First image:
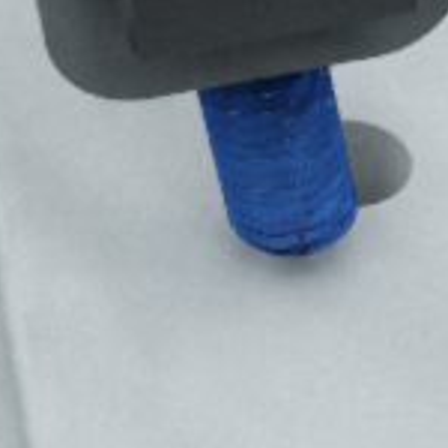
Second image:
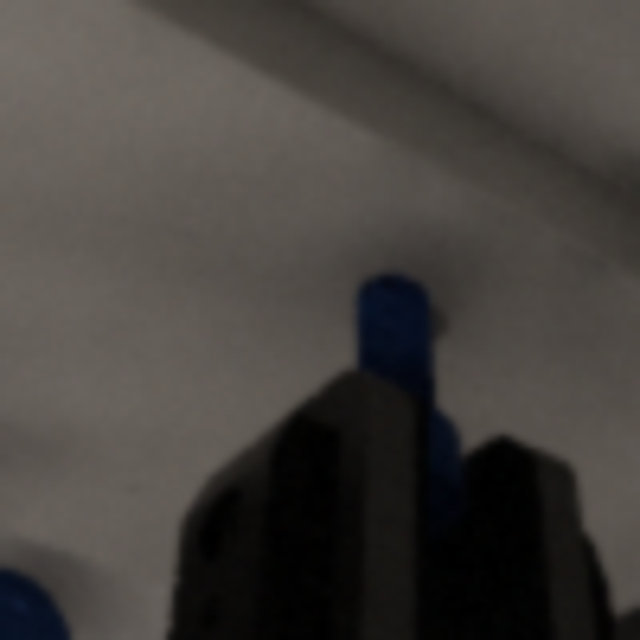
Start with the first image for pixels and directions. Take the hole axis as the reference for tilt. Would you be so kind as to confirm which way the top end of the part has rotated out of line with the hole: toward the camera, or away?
Toward

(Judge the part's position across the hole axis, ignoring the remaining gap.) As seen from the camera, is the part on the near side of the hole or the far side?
near

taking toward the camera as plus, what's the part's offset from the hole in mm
+7.1 mm

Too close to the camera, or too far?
Too close.

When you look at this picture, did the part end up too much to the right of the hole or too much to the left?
left

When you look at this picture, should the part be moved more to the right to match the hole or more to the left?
right

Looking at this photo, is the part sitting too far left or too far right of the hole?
It's sitting too far left.

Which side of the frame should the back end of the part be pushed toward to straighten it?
Right

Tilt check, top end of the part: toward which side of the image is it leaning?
Left

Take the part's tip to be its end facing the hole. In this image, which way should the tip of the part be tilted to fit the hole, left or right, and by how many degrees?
Left, 10 degrees
